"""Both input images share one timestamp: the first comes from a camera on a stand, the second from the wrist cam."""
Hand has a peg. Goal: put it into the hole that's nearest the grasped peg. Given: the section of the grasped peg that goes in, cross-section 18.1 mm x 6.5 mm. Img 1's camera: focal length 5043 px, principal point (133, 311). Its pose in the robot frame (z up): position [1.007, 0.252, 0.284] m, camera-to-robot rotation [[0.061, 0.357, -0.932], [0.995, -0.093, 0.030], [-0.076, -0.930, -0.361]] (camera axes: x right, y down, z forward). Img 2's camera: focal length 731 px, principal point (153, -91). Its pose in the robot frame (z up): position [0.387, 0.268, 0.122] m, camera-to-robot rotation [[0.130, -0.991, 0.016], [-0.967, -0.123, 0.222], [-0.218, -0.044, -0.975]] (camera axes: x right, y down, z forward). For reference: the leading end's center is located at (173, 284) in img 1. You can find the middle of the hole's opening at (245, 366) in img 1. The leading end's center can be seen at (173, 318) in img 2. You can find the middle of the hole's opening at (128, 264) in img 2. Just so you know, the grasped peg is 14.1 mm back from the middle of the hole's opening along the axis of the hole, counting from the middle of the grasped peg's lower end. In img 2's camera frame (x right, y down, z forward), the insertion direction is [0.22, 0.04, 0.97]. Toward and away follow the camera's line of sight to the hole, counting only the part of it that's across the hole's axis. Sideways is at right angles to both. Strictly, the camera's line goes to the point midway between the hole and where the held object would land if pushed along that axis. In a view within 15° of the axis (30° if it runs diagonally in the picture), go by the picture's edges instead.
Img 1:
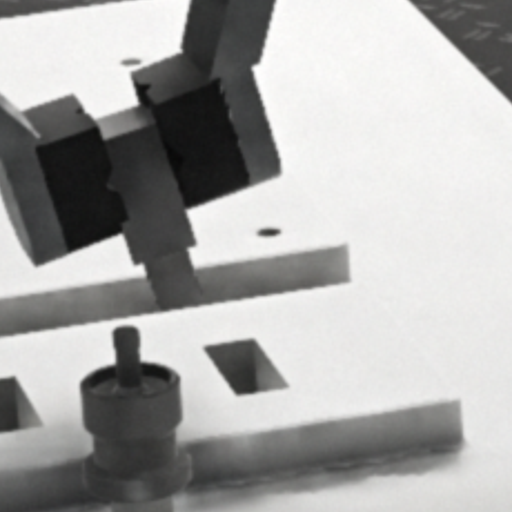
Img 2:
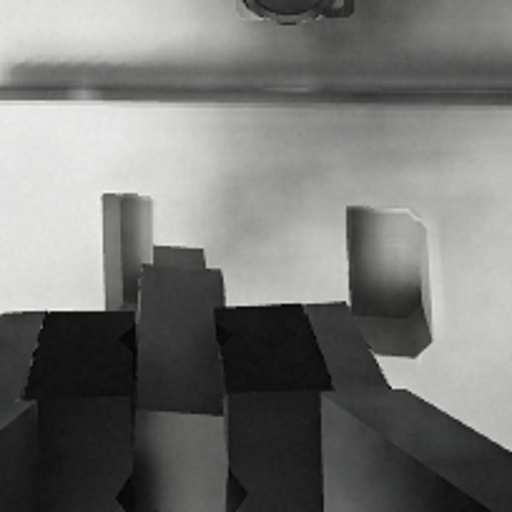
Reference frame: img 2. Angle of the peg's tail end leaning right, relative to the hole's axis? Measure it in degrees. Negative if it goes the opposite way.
11

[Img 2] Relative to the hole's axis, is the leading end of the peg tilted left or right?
Left

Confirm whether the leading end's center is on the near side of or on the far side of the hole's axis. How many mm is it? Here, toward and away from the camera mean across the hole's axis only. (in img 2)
4.2 mm to the near side

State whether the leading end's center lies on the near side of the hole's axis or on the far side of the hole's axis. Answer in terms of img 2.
Near side

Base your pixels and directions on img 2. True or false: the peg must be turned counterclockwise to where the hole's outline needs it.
True

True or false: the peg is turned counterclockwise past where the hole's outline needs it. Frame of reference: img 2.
False

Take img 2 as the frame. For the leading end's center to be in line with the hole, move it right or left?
Left

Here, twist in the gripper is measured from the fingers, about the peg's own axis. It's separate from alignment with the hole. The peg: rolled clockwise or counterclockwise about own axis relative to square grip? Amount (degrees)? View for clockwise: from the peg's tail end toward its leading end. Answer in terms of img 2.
6° clockwise

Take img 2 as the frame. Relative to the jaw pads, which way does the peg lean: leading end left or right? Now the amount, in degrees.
0°
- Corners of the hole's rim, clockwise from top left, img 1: (201, 345), (254, 337), (290, 387), (236, 395)
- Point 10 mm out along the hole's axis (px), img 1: (240, 301)
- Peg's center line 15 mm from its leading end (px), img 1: (143, 190)
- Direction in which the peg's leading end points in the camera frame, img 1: [0.29, 0.88, 0.37]
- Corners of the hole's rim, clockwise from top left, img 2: (101, 193), (152, 195), (157, 338), (105, 333)
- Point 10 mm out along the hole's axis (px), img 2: (110, 296)
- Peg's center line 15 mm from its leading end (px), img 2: (176, 392)
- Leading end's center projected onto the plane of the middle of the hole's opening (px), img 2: (191, 270)
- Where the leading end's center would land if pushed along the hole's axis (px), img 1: (180, 375)

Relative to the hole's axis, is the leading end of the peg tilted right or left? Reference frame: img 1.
Right

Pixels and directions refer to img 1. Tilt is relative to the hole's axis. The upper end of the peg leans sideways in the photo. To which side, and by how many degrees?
Left, 12°
